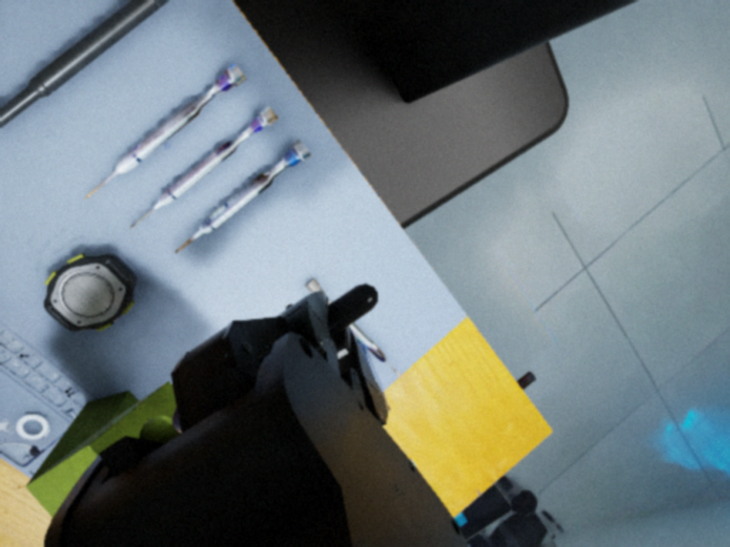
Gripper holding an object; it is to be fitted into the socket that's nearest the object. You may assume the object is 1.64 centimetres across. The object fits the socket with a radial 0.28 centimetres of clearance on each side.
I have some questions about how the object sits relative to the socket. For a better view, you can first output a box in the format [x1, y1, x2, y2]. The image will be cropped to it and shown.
[80, 350, 230, 500]
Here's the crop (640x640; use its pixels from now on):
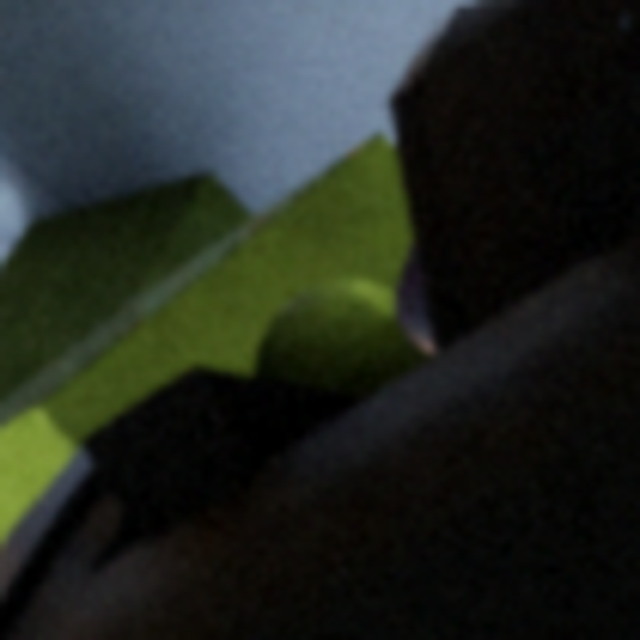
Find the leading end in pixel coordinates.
(421, 318)
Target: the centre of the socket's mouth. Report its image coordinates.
(353, 380)
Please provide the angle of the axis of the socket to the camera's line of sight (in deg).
36
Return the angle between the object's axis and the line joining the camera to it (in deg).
60
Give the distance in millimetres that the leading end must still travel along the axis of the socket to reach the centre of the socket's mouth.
18.0 mm
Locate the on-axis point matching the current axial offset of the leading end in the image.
(453, 321)
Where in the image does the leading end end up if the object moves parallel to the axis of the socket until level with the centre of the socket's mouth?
(321, 378)
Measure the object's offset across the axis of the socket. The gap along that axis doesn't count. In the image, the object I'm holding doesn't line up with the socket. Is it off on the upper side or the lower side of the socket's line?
upper
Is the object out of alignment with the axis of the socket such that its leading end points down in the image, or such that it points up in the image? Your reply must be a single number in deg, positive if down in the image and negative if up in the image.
3
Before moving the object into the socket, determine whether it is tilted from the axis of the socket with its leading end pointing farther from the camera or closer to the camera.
Closer
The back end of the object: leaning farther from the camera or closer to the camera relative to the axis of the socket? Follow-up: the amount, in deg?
22 deg farther
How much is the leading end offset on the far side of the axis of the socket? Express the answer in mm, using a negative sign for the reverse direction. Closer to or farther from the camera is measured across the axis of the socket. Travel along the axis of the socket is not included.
-3.1
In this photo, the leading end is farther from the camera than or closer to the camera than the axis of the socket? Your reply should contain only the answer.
Closer
